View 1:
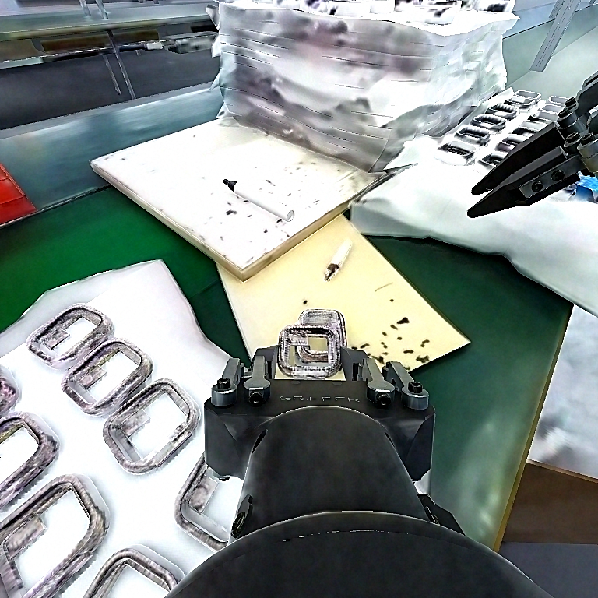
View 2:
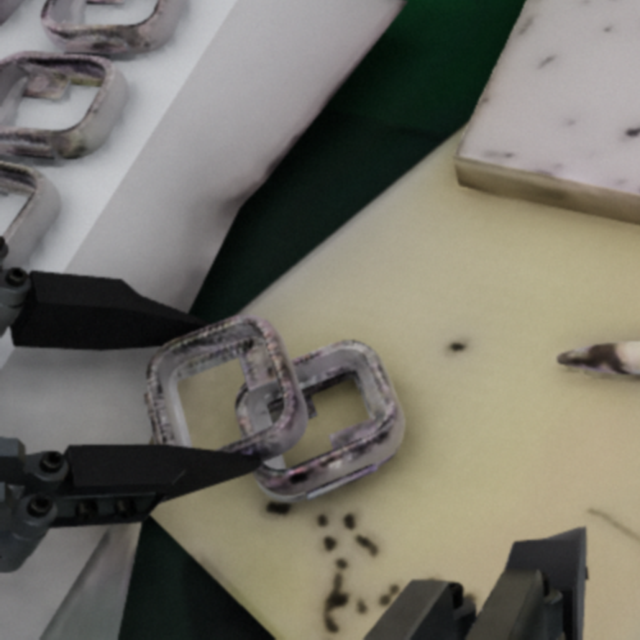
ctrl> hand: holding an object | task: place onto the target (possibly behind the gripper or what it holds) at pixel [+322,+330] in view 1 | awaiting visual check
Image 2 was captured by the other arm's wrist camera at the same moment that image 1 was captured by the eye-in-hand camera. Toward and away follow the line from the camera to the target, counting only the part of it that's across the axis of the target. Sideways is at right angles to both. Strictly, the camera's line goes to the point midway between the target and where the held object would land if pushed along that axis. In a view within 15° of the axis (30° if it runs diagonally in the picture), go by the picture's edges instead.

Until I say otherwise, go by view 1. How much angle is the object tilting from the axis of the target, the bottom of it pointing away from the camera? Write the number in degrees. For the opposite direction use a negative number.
1
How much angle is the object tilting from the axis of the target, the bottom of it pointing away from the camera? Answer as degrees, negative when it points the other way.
1
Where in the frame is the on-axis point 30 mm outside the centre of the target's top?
[325, 309]
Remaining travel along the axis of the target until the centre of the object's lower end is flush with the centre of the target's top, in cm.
0.14 cm
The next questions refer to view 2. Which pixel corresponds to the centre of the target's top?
[315, 406]
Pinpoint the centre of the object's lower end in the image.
[232, 402]
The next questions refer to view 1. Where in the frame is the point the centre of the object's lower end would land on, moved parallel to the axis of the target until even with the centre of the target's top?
[308, 354]
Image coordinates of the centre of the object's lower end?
[308, 353]
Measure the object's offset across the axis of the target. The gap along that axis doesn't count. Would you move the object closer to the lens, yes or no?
No
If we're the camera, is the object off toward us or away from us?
toward us
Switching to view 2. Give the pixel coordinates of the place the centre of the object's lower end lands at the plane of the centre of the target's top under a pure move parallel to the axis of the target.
[233, 404]
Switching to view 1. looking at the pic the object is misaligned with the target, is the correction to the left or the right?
to the right
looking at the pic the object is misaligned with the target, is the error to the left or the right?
to the left
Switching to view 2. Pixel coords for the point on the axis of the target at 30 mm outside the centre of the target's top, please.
[290, 361]
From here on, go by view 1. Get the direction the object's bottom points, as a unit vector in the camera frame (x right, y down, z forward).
[-0.02, 0.63, 0.78]
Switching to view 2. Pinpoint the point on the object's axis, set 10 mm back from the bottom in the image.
[221, 388]
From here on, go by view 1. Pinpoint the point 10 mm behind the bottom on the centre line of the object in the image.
[309, 347]
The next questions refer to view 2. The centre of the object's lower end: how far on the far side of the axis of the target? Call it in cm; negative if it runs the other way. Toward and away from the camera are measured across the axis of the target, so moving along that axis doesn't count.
1.65
